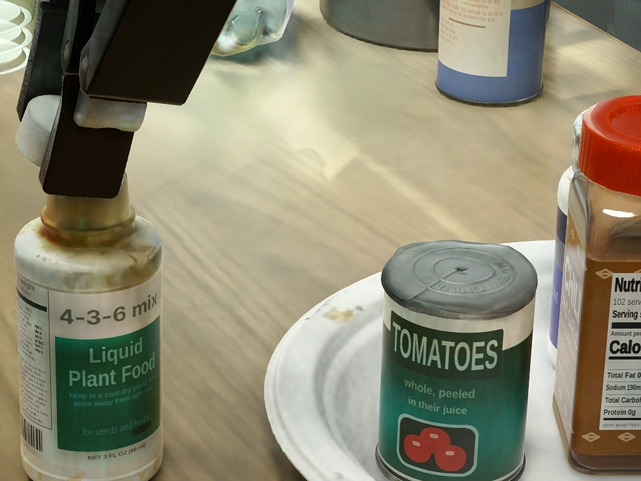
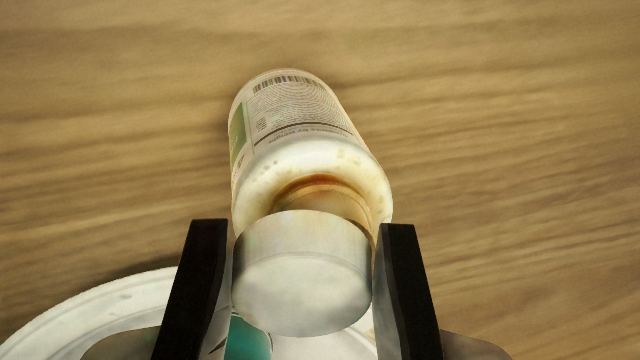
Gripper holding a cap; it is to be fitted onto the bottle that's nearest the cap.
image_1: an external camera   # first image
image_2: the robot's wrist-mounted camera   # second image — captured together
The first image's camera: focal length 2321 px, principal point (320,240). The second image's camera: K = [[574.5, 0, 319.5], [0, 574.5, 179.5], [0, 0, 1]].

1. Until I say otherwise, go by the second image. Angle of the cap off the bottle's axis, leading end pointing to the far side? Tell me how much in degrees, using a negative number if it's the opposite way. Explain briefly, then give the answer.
Leading end at (302,254)
10 mm back along its center line: (302,295)
If it were straight, that would be at (309,283)
The difference has a component of 11.2 px to the far side
At about 4.31 px/mm, that's 11.2 / 4.31 = 2.6 mm
Its tail end leans asin(2.6 / 10) = 15° that way, so its leading end points to the near side
Final answer: -15

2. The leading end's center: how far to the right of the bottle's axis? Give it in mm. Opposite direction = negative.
-5.2

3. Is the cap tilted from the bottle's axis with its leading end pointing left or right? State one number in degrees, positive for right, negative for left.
11

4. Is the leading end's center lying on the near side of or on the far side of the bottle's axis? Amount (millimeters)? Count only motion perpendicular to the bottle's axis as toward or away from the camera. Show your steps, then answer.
The second image: leading end at (302,254), bottle at (328,258)
The first image: leading end at (63,155), bottle at (87,175)
Let g be the gap along the axis, d the offset away from the second image's camera, and s the offset to the right in the second image
s ≈ -5.2 mm
In the second image it looks -2.4 mm out along the axis: 0.56 g + 0.83 d + 0.03 s = -2.4
In the first image it looks 5.7 mm out along the axis: 0.92 g + 0.17 d + 0.36 s = 5.7
Solving: g = 10.0 mm, d = -9.4 mm
Final answer: near side, 9.4 mm
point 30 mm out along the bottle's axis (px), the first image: (84,75)
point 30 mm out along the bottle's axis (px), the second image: (356,349)
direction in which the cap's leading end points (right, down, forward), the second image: [-0.02, -0.68, 0.74]
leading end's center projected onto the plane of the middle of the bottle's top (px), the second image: (296,230)
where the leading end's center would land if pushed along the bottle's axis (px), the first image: (64,188)
